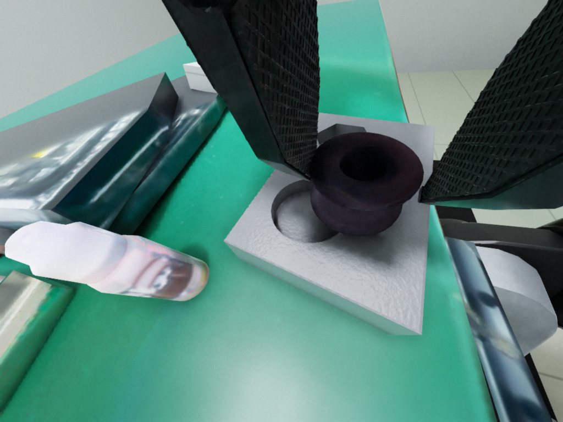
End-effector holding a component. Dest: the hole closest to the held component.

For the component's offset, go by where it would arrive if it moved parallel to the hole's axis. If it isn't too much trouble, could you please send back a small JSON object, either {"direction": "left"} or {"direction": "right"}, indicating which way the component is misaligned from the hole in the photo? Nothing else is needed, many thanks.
{"direction": "right"}

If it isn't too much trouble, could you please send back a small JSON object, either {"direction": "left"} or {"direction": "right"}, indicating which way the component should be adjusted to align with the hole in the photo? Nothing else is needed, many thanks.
{"direction": "left"}

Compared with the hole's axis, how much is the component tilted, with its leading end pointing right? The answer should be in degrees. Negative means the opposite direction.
0

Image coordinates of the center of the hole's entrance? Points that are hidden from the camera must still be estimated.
(309, 207)

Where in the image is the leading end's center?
(353, 196)

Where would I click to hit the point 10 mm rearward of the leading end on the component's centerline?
(359, 178)

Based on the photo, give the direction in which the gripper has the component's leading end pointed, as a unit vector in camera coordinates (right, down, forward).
[0.13, 0.55, 0.82]

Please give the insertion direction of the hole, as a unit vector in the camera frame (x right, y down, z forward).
[0.12, 0.57, 0.81]

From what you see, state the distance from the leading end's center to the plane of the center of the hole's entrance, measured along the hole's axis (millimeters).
12.4 mm

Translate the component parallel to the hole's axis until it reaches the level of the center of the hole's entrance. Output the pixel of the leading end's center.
(347, 214)

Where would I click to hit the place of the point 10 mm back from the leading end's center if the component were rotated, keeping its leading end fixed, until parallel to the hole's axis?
(359, 178)
